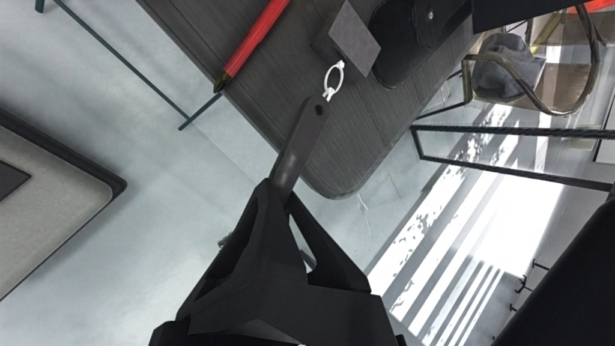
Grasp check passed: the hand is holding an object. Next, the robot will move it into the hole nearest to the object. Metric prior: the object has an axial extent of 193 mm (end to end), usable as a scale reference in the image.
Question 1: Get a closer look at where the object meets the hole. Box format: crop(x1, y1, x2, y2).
crop(280, 30, 380, 130)
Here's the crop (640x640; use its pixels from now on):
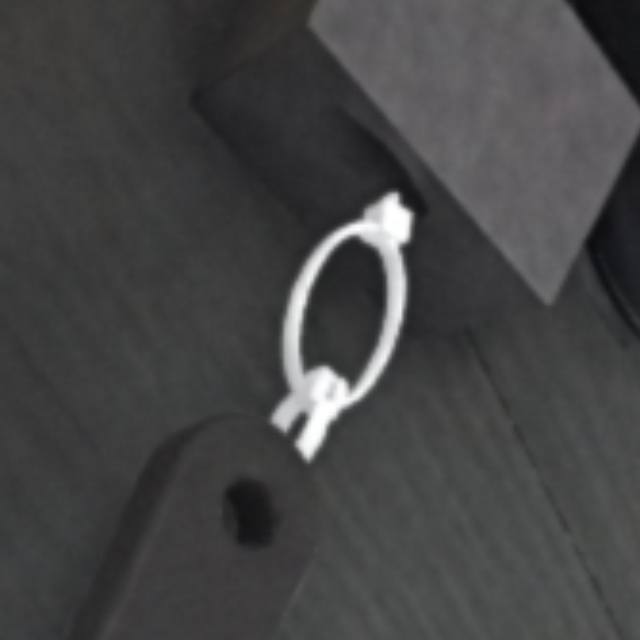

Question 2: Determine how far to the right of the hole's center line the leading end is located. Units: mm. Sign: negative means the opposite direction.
4.5

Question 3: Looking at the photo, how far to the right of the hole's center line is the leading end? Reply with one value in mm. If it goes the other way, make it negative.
4.5

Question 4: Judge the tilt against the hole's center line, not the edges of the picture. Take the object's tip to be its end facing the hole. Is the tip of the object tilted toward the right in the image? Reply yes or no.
no

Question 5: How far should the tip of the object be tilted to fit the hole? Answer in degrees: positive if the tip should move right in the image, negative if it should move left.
+2°

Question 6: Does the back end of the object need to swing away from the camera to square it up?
Yes

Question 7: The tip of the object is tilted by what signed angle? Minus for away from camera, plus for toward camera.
-5°

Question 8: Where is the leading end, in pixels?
(397, 202)

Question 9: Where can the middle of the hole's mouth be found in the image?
(375, 165)

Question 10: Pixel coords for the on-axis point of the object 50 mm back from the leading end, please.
(232, 556)

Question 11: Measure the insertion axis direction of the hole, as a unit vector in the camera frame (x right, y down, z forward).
[0.46, -0.89, 0.03]

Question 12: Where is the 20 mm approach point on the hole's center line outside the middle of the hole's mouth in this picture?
(301, 306)

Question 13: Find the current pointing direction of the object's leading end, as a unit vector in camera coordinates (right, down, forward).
[0.41, -0.90, 0.11]

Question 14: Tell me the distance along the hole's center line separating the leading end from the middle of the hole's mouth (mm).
2.8 mm

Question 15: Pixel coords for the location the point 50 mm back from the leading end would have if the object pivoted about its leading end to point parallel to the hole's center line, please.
(213, 559)

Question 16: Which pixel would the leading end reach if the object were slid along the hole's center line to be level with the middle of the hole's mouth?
(408, 182)

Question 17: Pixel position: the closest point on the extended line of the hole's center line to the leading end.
(364, 185)

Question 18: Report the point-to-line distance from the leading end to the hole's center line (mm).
4.6 mm
